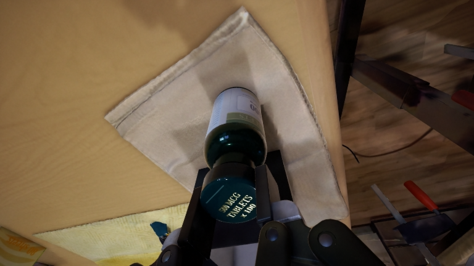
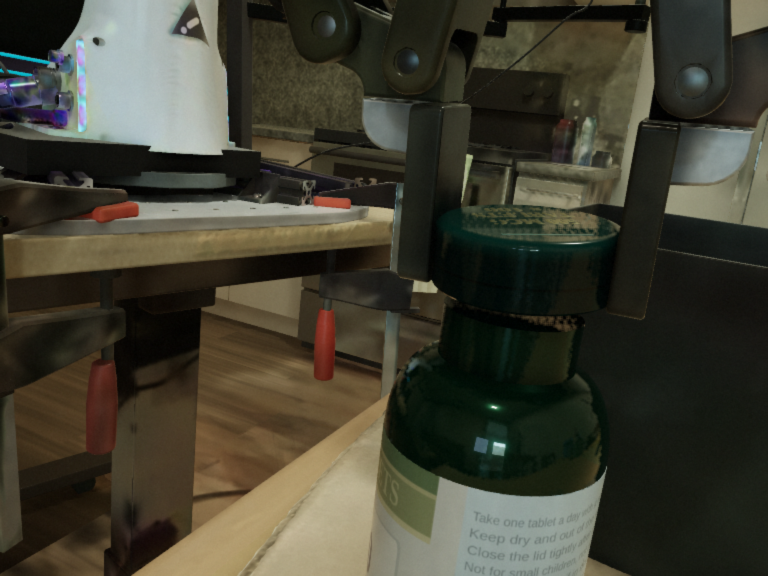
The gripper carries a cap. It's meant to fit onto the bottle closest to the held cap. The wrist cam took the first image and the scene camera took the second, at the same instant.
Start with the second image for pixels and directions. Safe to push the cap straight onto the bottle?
No. Swing the cap's rear end 4° right and 5° away from the camera, pivoting on its leading end. Move the cap 1.0 mm left and 1.3 mm towards the camera. Then slide it straight on.

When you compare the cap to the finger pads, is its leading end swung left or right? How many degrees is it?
2° right
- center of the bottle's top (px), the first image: (234, 177)
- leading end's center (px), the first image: (233, 185)
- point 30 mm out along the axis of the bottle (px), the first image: (232, 220)
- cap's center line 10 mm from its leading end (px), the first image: (233, 197)
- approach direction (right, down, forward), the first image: [0.02, -0.59, 0.81]
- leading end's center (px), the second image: (522, 284)
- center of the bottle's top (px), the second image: (513, 309)
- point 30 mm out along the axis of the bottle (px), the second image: (536, 171)
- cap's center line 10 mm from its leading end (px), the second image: (527, 240)
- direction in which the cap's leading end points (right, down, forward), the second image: [-0.02, 0.95, 0.32]
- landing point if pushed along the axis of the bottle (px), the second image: (518, 308)
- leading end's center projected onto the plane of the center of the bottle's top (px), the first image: (234, 179)
